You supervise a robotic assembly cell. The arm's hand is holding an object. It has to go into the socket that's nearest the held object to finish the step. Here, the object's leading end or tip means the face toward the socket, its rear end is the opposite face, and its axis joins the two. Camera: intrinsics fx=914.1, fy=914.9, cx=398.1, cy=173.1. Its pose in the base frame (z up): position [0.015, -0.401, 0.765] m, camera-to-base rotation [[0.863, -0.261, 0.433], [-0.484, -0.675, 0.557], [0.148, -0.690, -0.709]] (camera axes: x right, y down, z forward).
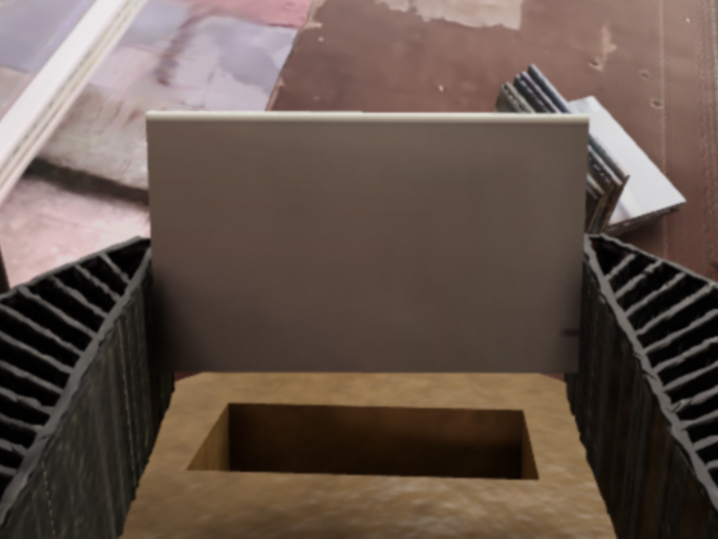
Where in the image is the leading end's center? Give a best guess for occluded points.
[369, 336]
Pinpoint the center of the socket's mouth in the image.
[368, 437]
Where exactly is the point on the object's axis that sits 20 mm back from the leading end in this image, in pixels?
[369, 207]
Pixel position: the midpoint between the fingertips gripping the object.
[368, 300]
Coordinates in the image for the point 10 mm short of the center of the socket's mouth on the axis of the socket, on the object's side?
[368, 385]
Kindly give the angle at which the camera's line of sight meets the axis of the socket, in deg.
67
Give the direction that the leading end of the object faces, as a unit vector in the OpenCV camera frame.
[-0.01, 0.98, 0.18]
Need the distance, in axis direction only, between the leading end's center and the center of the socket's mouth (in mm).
27.9
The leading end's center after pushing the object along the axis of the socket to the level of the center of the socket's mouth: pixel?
[368, 510]
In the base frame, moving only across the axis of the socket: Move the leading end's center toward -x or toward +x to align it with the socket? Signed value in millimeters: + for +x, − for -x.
+12.0
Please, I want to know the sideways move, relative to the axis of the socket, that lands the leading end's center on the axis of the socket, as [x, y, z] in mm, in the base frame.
[12.0, 18.1, -17.5]
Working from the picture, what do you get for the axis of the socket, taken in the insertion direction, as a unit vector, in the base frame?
[-0.21, -0.60, -0.77]
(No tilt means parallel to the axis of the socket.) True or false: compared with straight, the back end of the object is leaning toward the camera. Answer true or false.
true
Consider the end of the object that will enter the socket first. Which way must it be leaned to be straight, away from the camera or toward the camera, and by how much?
Toward the camera, 4°
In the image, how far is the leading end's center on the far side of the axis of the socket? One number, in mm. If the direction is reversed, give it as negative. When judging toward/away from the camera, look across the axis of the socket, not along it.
-27.9
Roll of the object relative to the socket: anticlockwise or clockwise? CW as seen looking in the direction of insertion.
anticlockwise
